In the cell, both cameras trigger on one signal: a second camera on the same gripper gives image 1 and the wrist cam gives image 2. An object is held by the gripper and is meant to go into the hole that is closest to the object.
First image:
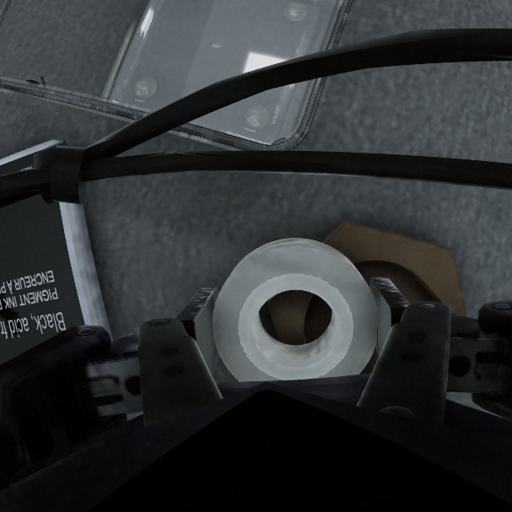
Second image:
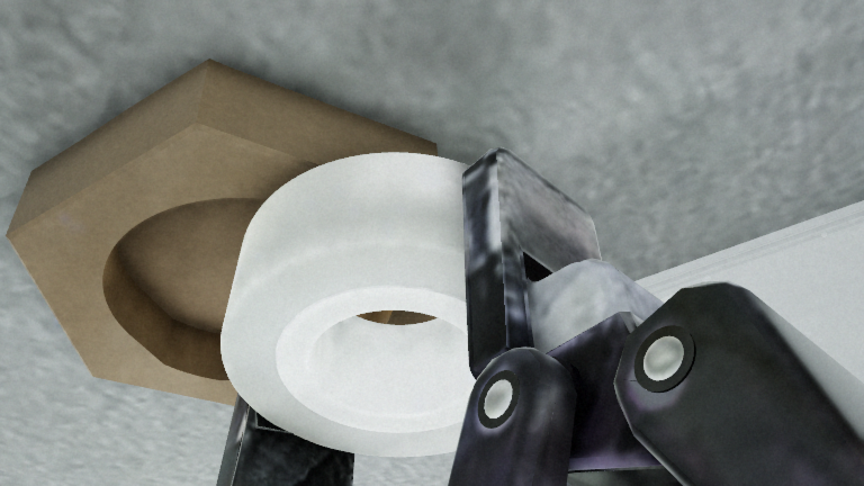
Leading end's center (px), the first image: [298, 311]
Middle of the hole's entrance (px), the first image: [376, 329]
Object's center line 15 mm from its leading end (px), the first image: [299, 324]
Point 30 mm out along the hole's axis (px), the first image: [393, 352]
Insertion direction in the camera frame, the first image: [-0.01, -0.07, 1.00]
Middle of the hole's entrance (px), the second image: [250, 302]
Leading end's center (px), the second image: [395, 278]
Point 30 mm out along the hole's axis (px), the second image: [234, 444]
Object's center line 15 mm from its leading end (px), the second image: [391, 346]
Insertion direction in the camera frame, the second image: [-0.07, -0.73, 0.68]
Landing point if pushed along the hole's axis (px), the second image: [393, 243]
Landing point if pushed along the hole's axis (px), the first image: [298, 306]

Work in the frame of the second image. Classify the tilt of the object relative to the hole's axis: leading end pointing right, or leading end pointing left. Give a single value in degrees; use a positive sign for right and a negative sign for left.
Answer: 4.3

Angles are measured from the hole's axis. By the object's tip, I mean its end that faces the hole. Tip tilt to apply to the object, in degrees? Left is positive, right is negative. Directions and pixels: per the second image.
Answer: +4.3°

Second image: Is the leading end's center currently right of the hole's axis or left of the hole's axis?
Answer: Right

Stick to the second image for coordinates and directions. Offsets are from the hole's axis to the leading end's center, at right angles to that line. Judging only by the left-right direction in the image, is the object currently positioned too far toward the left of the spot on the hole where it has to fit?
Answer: No

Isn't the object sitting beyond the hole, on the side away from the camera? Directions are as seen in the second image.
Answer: No

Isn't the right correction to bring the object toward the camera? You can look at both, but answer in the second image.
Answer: No

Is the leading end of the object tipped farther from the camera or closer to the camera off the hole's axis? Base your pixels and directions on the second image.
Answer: Farther

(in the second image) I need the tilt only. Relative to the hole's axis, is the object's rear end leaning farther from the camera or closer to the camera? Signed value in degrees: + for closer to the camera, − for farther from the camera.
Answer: 3.2

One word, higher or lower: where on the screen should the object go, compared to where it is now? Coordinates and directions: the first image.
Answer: lower
